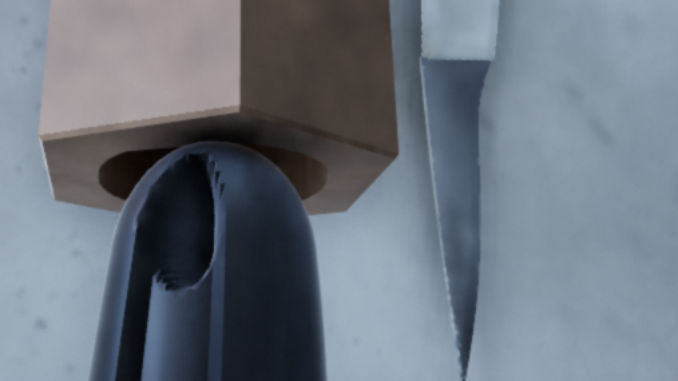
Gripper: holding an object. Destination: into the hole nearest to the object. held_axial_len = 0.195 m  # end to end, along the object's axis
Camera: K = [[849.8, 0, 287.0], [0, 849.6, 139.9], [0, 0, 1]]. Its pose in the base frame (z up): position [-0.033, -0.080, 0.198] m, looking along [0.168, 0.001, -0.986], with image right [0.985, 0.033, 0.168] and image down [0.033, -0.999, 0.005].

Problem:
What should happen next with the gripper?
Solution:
Shift the object 13 mm away from the camera. Then guide it straight in.

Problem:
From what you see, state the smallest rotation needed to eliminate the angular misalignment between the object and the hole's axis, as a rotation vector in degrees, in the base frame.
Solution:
[-2, 0, 1]

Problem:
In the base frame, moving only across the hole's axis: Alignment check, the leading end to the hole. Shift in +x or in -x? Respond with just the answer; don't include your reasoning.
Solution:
+x

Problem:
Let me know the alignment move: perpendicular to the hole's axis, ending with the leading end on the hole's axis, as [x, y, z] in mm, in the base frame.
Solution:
[0.8, -4.7, -12.5]
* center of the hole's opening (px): (214, 181)
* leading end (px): (217, 146)
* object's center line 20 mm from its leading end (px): (210, 324)
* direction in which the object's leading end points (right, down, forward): [0.01, -0.95, 0.32]

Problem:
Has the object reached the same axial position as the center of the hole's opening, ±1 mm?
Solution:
yes
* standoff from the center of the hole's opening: 0 mm
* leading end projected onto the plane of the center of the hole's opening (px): (217, 145)
